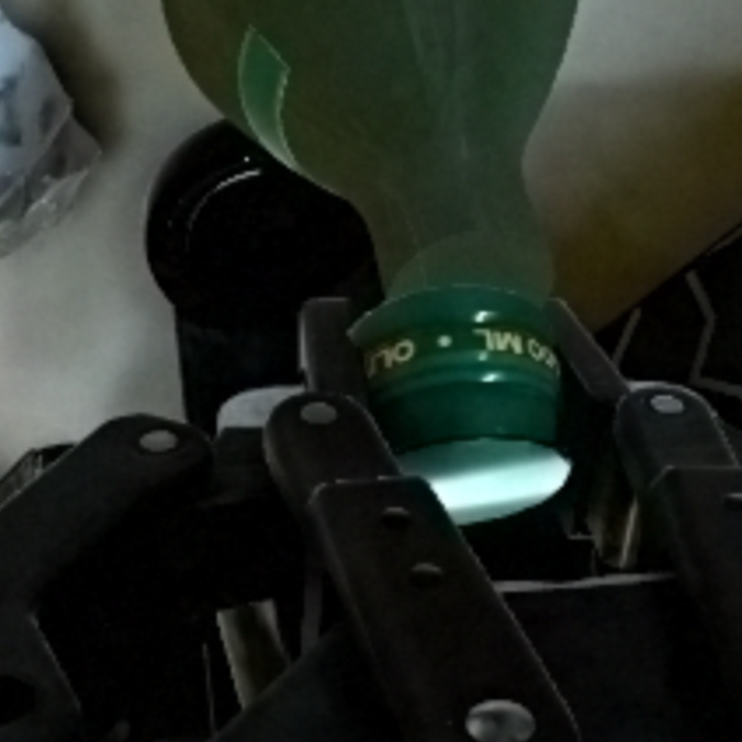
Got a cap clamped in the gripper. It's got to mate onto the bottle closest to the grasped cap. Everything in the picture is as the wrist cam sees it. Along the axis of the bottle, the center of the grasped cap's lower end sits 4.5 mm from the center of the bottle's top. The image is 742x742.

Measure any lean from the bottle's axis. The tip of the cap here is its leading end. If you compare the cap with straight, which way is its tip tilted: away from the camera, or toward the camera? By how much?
Toward the camera, 8 degrees
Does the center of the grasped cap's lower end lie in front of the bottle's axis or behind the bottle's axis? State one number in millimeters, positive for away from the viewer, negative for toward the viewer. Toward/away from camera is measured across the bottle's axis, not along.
3.6
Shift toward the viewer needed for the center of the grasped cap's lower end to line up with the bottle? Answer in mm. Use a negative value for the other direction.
3.6
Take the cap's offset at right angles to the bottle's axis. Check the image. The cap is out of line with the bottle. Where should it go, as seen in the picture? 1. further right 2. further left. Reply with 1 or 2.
1
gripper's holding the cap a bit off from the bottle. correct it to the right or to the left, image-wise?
to the right
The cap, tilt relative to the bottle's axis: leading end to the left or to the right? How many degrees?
right, 6°
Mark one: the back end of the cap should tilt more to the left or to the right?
right
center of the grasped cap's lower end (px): (446, 339)
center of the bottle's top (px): (471, 291)
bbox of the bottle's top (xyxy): [386, 229, 554, 347]
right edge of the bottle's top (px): (555, 268)
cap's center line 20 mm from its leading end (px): (461, 464)
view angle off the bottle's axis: 50°
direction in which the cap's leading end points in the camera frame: [0.00, -0.82, 0.57]
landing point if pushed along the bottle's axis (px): (440, 316)
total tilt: 10°
